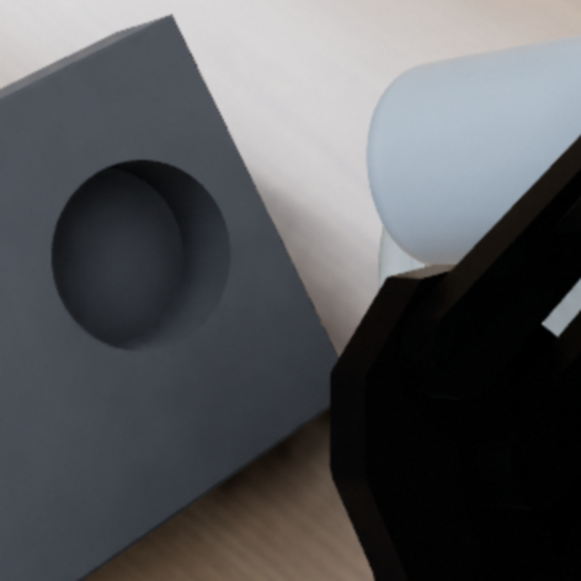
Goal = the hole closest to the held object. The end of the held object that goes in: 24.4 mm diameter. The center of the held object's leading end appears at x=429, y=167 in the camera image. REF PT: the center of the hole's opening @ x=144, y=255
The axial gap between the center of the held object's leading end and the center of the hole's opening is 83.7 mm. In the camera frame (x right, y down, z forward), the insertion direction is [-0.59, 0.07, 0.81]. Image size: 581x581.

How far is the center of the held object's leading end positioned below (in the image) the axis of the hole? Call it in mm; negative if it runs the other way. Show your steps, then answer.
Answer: Leading end at x=429, y=167, hole at x=144, y=255
Gap along the axis ≈ 83.7 mm
Pushed straight in, it lands at x=139, y=199
Its miss has a component of 55.6 px toward the top of the picture
Scale that way ≈ 6.33 px/mm
Offset = 55.6 / 6.33 = 8.8 mm
=> -8.8

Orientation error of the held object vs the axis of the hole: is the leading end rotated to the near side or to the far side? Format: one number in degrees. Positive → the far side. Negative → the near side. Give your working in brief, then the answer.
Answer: If it were straight, the held object would be seen about 33° from end-on
It's seen about 51° from end-on
Its tail end leans 51 - 33 = 18° to the far side, so its leading end points to the near side
=> -18
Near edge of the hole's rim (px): x=51, y=263
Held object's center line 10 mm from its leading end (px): x=497, y=158
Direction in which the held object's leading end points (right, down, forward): [-0.80, 0.11, 0.59]
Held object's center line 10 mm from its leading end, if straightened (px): x=478, y=161
